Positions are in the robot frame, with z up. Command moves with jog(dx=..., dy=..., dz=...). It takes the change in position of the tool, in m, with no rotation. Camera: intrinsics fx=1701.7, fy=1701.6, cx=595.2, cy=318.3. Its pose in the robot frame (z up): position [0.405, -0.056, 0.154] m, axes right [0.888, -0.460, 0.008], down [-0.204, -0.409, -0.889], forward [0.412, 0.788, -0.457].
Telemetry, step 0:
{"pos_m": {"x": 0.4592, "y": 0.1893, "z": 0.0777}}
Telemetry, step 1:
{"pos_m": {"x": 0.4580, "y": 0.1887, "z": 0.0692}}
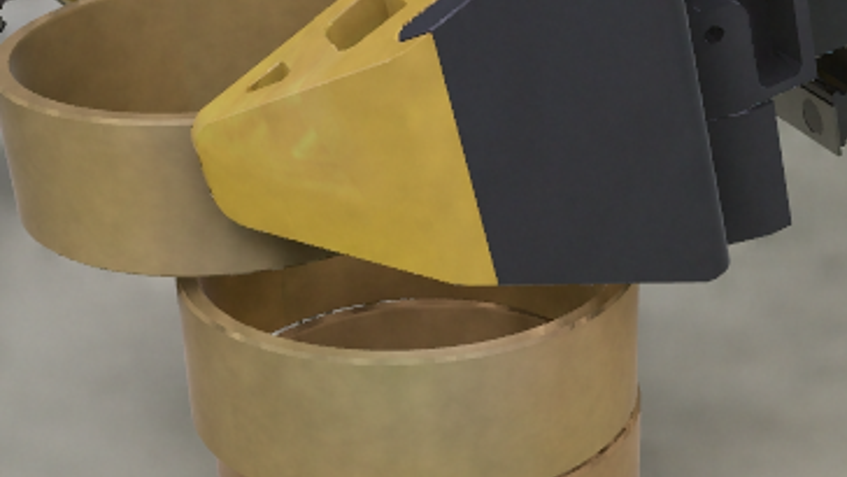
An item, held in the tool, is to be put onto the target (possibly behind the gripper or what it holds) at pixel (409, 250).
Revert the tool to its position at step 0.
jog(dx=0.0012, dy=0.0006, dz=0.0085)
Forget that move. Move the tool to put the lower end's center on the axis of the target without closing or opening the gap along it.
jog(dx=0.0164, dy=-0.0270, dz=0.0000)
